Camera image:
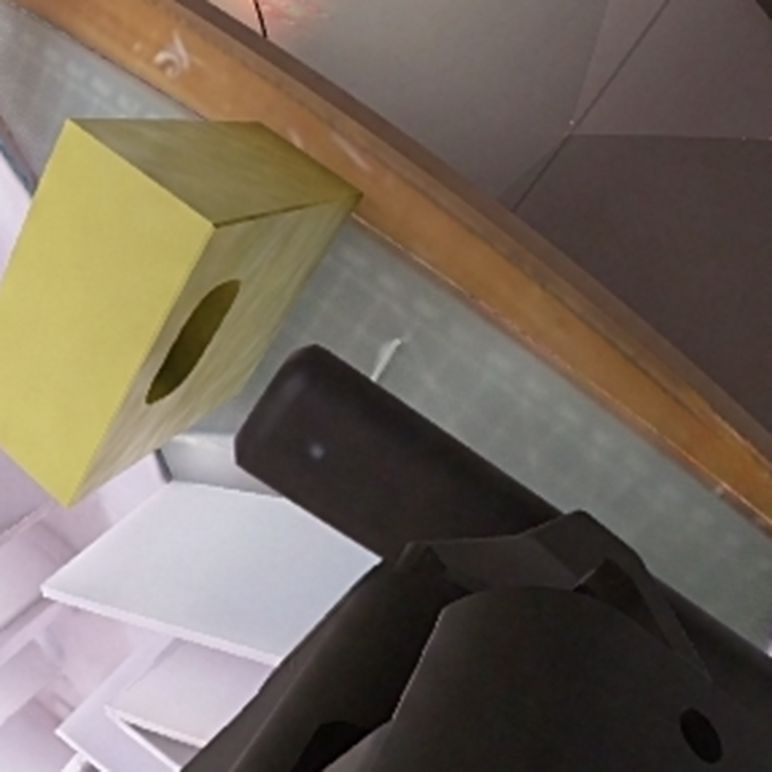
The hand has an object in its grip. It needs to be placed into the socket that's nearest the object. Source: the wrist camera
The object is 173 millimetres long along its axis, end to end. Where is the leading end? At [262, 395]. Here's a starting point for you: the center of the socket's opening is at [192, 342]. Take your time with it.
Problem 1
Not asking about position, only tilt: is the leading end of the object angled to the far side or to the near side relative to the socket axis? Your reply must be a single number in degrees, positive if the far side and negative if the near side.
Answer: -8
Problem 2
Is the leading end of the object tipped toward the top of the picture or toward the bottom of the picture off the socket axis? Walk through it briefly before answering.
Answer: Leading end at [262, 395]
50 mm back along its center line: [509, 558]
If it were straight, that would be at [506, 583]
The difference has a component of 22.3 px toward the top of the picture
At about 6.05 px/mm, that's 22.3 / 6.05 = 3.7 mm
Its rear end leans asin(3.7 / 50) = 4° that way, so its leading end points toward the bottom of the picture
Final answer: down
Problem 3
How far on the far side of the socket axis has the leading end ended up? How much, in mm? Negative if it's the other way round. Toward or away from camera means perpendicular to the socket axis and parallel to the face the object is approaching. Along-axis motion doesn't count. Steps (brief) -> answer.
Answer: Leading end at [262, 395], socket at [192, 342]
Gap along the axis ≈ 16.3 mm
Pushed straight in, it lands at [186, 336]
Its miss has a component of 8.8 px to the near side
Scale that way ≈ 1.66 px/mm
Offset = 8.8 / 1.66 = 5.3 mm
Final answer: -5.3
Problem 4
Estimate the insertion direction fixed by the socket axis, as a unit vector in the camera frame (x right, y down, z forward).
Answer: [-0.79, -0.60, 0.13]
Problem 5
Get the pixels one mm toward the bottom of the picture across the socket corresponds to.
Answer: 5.8
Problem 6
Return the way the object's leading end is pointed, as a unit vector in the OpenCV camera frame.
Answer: [-0.83, -0.56, 0.00]
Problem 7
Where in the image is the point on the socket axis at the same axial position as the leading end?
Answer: [265, 400]
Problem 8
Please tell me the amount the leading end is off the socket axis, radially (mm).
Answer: 5.3
